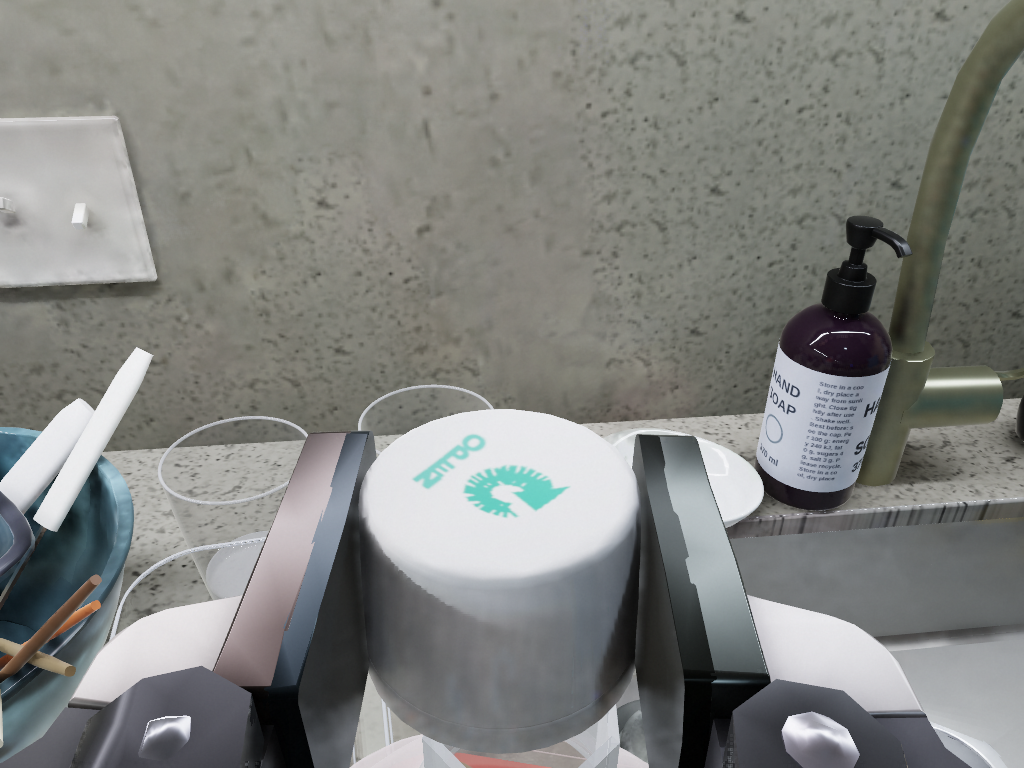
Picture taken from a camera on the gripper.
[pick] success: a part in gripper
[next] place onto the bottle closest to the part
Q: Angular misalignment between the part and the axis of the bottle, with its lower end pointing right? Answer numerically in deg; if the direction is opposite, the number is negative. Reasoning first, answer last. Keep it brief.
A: Lower end at (501, 633)
20 mm back along its center line: (499, 504)
If it were straight, that would be at (502, 504)
The difference has a component of 2.7 px left
At about 9.28 px/mm, that's 2.7 / 9.28 = 0.3 mm
Its back end leans asin(0.3 / 20) = 1° that way, so its lower end points right
=> 1
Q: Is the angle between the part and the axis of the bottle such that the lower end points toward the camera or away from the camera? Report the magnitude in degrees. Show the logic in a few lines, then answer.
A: Lower end at (501, 633)
20 mm back along its center line: (499, 504)
If it were straight, that would be at (502, 504)
The difference has a component of 0.7 px away from the camera
At about 6.03 px/mm, that's 0.7 / 6.03 = 0.1 mm
Its back end leans asin(0.1 / 20) = 0° that way
=> 0°
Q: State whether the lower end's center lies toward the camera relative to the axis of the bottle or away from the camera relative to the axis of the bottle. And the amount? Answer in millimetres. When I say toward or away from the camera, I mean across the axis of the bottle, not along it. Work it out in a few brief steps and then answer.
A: Lower end at (501, 633), bottle at (521, 706)
Gap along the axis ≈ 16.3 mm
Pushed straight on, it lands at (501, 719)
Its miss has a component of 13.8 px toward the camera
Scale that way ≈ 6.57 px/mm
Offset = 13.8 / 6.57 = 2.1 mm
=> 2.1 mm toward
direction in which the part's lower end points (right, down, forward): [0.00, 0.86, 0.52]
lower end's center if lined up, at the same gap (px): (523, 620)
